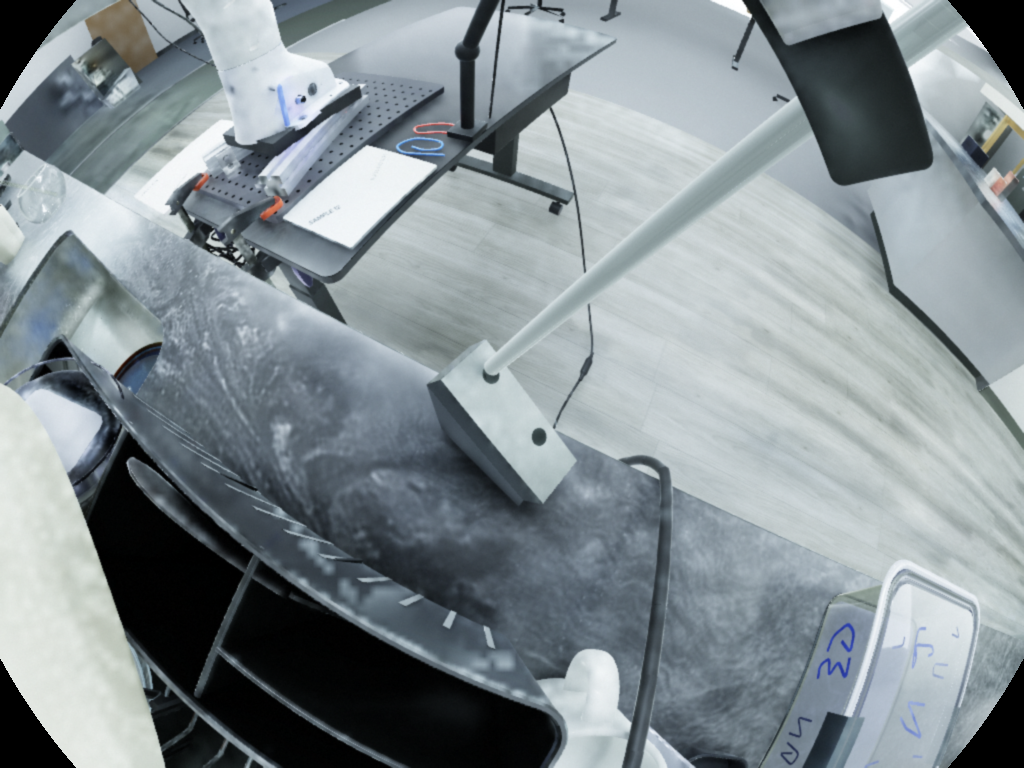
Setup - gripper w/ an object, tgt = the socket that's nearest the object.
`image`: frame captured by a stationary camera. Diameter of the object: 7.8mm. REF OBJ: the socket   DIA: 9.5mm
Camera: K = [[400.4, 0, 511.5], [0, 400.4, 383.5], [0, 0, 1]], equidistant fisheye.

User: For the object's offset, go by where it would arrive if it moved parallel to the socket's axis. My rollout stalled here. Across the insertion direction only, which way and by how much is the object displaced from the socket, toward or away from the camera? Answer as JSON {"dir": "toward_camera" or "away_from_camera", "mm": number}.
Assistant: {"dir": "toward_camera", "mm": 1.3}
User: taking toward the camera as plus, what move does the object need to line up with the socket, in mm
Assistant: -1.3 mm
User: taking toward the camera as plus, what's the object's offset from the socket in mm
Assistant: +1.3 mm
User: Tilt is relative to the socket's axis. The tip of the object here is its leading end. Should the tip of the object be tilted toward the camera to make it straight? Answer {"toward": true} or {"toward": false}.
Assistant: {"toward": true}
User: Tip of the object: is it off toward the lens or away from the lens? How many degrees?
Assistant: Away from the lens, 4.9°
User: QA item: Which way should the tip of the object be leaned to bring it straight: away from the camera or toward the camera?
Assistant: The tip should be leaned 4.9° toward the camera.
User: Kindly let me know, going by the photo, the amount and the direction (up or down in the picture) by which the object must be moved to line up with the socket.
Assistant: Down, 3.0 mm
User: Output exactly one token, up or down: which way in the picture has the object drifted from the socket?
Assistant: up
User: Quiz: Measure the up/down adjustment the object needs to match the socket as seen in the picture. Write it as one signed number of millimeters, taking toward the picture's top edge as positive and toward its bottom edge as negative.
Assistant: -3.0 mm
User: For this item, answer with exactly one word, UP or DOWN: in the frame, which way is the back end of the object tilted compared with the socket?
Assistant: UP
